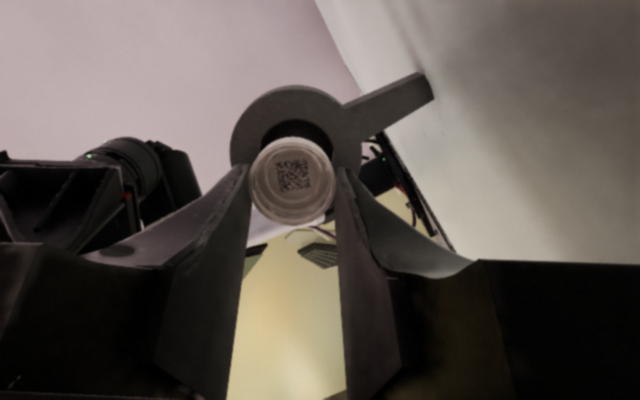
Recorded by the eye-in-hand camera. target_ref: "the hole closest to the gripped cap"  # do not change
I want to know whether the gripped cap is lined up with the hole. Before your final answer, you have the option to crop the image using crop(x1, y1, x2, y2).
crop(200, 90, 350, 240)
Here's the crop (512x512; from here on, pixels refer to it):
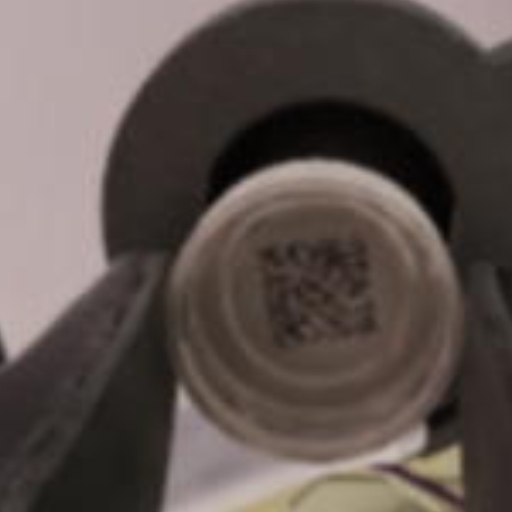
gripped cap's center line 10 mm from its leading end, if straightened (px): (315, 320)
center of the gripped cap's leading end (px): (318, 289)
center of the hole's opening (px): (328, 228)
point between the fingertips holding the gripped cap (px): (320, 257)
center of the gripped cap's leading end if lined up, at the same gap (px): (321, 288)
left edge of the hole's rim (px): (198, 213)
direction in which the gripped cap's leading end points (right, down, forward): [-0.03, -0.32, 0.95]
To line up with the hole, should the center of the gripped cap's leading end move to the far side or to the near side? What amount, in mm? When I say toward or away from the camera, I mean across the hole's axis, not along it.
0.2 mm to the near side
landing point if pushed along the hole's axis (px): (325, 229)
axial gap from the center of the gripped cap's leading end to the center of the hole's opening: 23.2 mm
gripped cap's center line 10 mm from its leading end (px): (315, 314)
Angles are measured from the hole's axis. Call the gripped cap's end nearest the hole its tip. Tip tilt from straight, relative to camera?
3.4° away from the camera.
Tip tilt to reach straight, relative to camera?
3.4° toward the camera.
